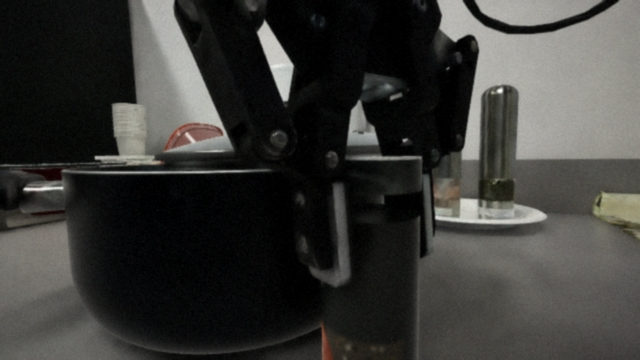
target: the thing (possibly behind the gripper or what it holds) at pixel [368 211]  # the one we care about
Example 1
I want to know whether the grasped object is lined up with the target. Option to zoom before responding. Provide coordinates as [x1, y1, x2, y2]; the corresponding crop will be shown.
[220, 100, 430, 310]
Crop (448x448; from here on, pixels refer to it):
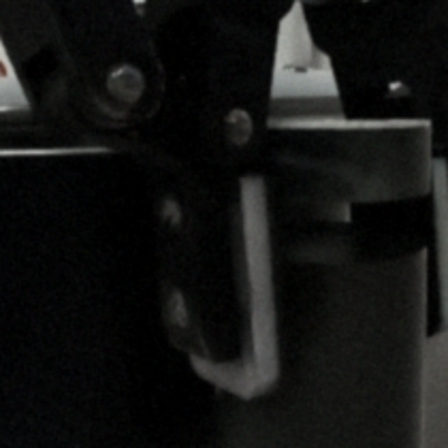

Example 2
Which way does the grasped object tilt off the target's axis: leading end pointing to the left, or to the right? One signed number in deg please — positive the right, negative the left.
0

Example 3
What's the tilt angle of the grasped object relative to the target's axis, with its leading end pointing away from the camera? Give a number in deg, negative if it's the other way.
0

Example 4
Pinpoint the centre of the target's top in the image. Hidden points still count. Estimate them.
[317, 238]

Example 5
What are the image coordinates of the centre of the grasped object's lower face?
[319, 188]

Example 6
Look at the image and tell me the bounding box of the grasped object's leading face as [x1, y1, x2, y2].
[214, 177, 430, 202]

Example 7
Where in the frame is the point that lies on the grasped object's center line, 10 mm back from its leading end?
[319, 136]

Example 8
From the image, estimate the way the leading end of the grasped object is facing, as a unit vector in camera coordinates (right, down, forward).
[0.01, 1.00, 0.08]

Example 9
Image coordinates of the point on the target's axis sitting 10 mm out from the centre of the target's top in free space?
[317, 186]

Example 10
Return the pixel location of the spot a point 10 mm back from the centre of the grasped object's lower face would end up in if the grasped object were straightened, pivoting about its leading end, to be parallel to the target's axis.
[319, 136]

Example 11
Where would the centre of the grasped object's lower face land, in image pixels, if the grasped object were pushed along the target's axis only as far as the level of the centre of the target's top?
[318, 237]
